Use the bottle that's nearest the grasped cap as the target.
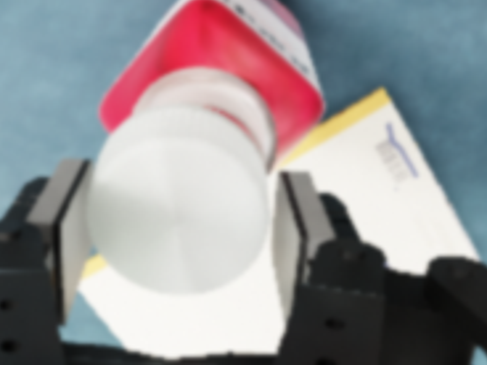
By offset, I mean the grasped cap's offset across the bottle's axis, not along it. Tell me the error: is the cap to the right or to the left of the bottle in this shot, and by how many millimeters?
To the left, 3 millimeters

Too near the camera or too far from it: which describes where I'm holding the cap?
Too far from it.

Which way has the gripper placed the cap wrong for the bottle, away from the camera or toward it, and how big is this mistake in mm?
Away from the camera, 2 mm.

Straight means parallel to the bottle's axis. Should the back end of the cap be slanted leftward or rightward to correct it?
It should be slanted leftward.

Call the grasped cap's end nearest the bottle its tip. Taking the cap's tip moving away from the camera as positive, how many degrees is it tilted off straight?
-4°

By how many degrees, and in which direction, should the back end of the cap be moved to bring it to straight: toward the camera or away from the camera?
4°, toward the camera
